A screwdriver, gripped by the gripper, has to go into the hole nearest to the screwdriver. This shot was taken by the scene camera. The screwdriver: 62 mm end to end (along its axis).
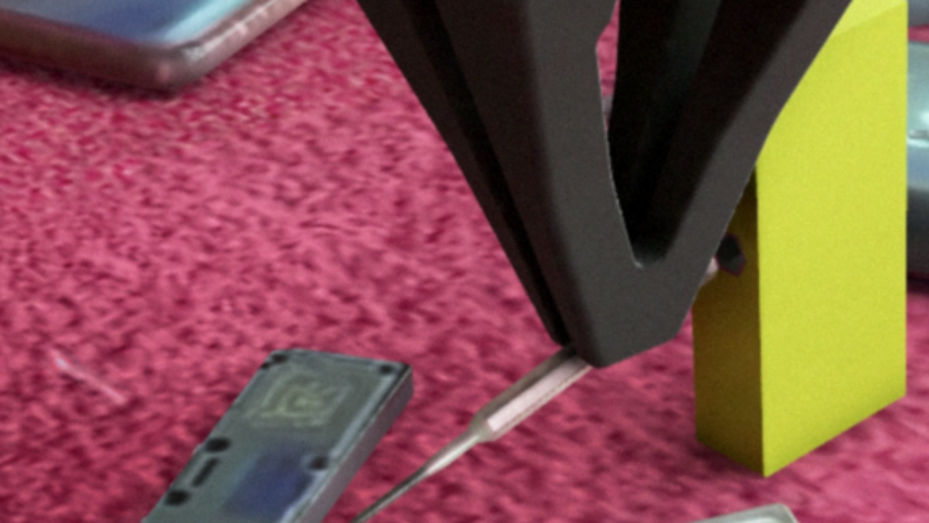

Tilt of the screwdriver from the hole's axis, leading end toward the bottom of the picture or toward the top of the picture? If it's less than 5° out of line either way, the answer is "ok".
up
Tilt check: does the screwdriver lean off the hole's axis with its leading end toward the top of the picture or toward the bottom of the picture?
up
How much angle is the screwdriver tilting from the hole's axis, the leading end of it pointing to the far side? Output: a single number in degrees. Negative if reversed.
-12
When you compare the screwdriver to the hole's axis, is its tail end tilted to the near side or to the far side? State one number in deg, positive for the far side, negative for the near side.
12
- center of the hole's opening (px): (727, 252)
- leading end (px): (709, 259)
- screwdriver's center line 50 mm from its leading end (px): (422, 474)
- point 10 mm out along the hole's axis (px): (674, 280)
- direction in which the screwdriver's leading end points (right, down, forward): [0.76, -0.55, 0.35]
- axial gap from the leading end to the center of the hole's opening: 3.3 mm
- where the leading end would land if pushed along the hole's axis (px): (727, 250)
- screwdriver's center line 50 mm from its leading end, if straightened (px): (425, 411)
